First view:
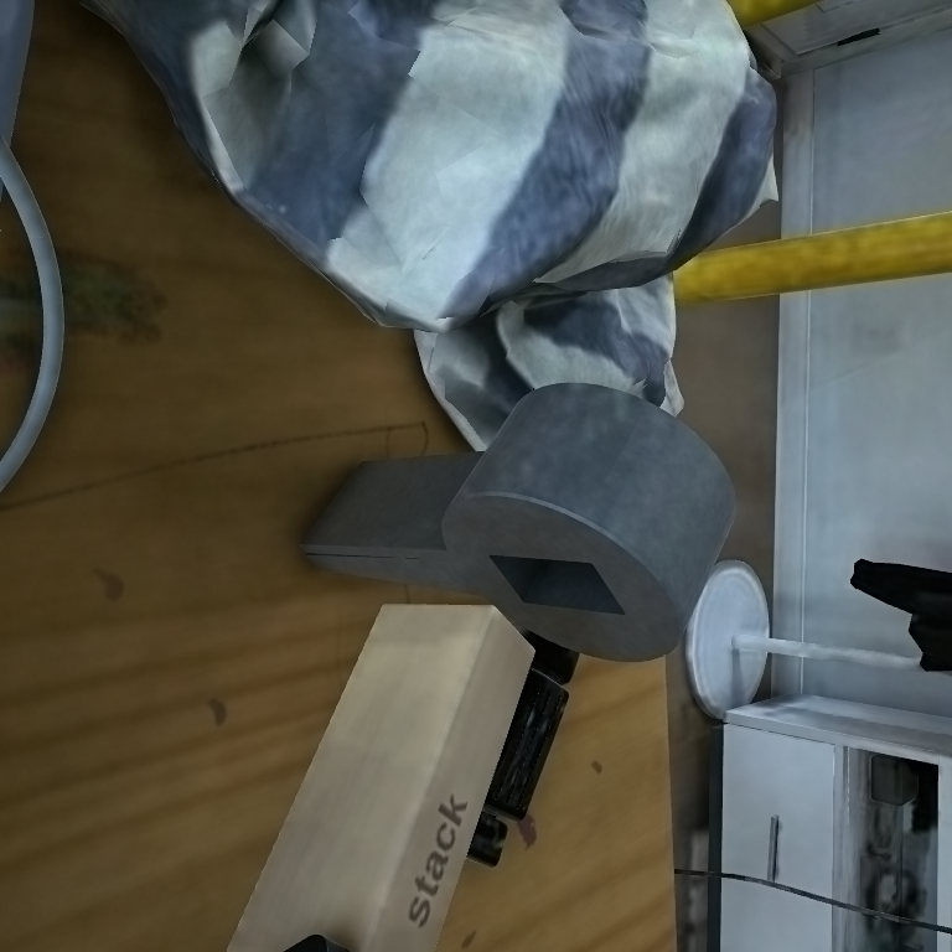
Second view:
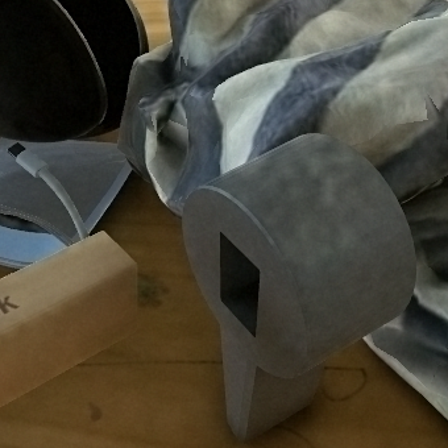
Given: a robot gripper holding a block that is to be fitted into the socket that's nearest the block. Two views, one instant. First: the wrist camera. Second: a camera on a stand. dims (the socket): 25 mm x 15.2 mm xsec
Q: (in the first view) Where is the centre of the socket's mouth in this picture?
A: (555, 584)
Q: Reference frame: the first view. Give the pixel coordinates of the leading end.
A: (458, 625)
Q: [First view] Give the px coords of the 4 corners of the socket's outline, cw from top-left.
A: (487, 554), (591, 562), (626, 615), (523, 602)
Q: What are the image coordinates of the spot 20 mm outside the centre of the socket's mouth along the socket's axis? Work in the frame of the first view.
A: (507, 670)
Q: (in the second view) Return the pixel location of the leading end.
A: (121, 282)
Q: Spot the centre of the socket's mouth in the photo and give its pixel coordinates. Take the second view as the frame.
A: (238, 286)
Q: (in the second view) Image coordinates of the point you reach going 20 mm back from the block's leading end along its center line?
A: (51, 318)
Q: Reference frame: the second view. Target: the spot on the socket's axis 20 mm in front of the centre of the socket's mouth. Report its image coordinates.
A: (167, 325)
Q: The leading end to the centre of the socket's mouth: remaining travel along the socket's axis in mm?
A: 22.5 mm
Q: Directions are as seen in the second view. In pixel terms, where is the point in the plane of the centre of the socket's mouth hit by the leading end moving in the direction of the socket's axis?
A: (198, 242)
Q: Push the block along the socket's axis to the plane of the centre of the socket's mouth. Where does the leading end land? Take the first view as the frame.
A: (518, 525)
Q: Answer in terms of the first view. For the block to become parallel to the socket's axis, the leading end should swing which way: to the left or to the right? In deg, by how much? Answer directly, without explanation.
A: 9° right
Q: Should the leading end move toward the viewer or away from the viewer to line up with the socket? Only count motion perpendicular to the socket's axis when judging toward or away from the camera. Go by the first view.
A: away
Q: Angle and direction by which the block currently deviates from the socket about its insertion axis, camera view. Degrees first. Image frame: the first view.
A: 2° clockwise
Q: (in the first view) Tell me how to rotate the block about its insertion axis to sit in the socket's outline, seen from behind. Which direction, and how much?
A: Counterclockwise, 2 degrees
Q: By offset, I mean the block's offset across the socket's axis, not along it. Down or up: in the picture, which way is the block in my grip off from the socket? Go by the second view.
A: up
